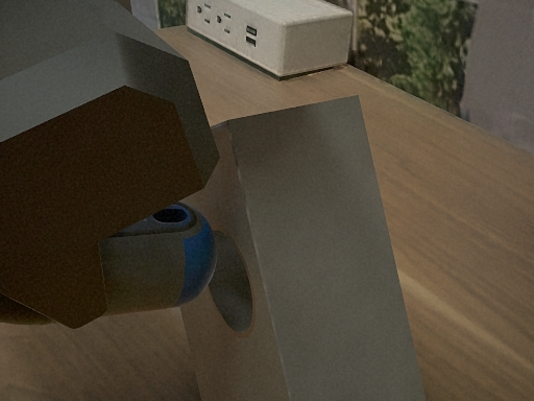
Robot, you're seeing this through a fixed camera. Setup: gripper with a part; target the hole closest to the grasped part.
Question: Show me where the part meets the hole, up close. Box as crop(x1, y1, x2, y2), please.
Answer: crop(70, 70, 400, 400)
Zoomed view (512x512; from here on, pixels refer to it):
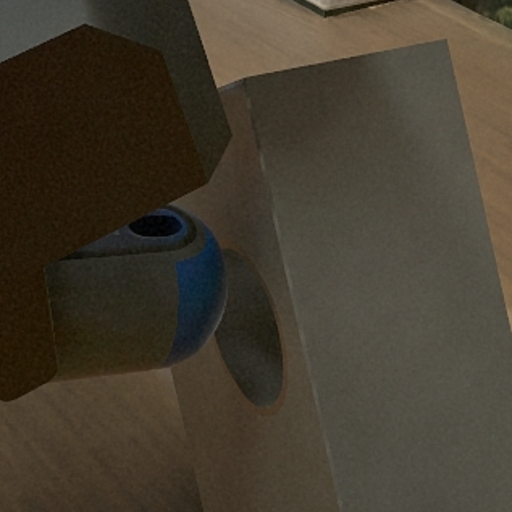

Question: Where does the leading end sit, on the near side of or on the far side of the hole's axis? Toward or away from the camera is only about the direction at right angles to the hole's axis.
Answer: near side

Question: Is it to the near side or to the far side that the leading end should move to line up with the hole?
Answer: far side

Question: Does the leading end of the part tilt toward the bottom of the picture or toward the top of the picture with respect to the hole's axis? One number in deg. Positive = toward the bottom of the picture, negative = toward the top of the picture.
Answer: 9

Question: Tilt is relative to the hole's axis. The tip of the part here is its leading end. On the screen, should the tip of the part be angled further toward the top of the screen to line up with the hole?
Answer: Yes

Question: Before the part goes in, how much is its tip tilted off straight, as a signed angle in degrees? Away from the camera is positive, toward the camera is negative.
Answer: +5°

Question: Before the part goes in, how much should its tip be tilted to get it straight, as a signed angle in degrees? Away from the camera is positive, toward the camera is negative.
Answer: -5°

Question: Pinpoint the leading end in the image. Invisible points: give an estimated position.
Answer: [214, 278]

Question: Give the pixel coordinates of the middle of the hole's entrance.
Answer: [243, 328]

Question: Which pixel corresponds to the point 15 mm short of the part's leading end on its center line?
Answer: [147, 284]

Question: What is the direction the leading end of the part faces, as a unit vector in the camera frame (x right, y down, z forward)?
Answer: [0.85, -0.05, 0.52]

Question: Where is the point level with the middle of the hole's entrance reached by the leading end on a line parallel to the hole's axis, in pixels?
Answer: [237, 272]

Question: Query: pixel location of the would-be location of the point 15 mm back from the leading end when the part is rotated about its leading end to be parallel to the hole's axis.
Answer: [147, 296]

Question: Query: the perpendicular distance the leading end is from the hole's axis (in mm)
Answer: 12.7
